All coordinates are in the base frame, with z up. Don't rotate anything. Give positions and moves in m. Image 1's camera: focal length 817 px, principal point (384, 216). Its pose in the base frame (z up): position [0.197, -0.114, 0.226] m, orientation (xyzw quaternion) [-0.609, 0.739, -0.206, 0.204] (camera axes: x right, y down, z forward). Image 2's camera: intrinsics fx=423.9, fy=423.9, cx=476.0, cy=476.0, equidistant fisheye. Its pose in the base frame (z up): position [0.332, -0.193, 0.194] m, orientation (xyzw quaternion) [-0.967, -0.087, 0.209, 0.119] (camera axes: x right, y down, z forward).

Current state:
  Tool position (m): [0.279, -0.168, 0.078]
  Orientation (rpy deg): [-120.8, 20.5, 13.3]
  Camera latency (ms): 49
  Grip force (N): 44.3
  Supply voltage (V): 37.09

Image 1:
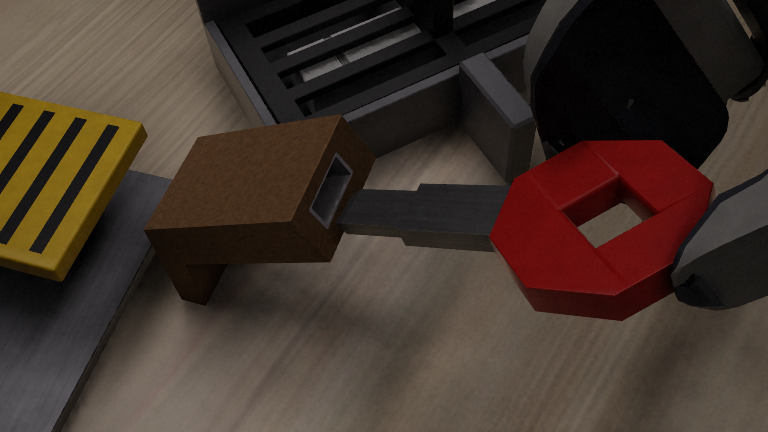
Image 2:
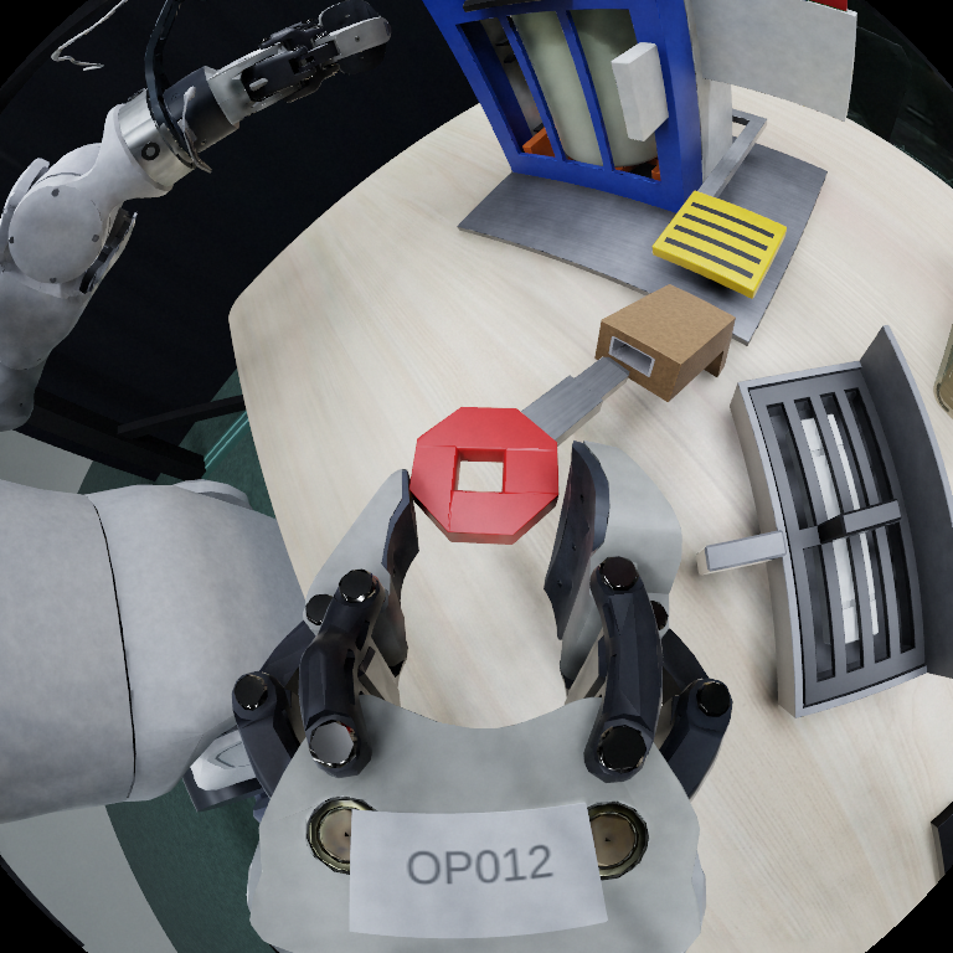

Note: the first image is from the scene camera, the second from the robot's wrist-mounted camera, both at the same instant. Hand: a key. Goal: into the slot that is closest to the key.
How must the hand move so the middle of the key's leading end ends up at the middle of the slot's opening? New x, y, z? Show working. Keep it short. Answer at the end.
Now at [0.279, -0.168, 0.078]
Move by [0.004, 0.002, 0.003]
x: 0.279 + 0.004 = 0.283
y: -0.168 + 0.002 = -0.166
z: 0.078 + 0.003 = 0.081
So: [0.283, -0.166, 0.081]
